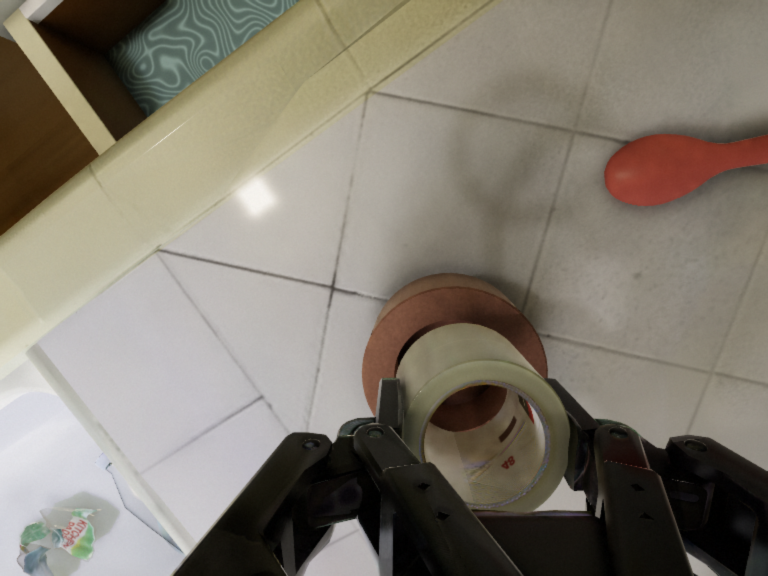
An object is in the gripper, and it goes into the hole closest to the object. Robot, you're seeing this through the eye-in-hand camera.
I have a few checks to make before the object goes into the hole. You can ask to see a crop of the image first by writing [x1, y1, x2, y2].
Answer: [330, 230, 590, 490]
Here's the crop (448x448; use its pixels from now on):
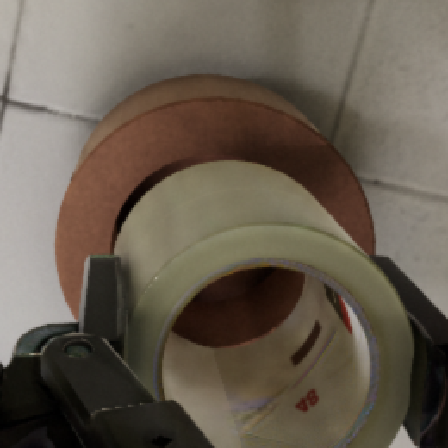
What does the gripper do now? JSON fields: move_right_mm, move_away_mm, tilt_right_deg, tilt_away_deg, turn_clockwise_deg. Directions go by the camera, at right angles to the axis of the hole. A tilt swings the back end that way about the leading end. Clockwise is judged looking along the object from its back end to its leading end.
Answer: {"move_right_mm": -2.4, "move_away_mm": 4.8, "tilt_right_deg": -4, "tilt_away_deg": 2, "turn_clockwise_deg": 0}
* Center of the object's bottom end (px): (225, 272)
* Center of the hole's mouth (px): (212, 253)
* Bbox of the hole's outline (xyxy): [110, 154, 315, 347]
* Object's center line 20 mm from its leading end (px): (239, 306)
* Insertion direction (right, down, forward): [0.08, -0.19, 0.98]
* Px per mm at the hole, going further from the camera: 3.4
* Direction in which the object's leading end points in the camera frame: [0.02, -0.14, 0.99]
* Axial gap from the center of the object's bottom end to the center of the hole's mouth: 24 mm
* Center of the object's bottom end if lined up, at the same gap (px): (219, 291)
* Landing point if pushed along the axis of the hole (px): (217, 236)
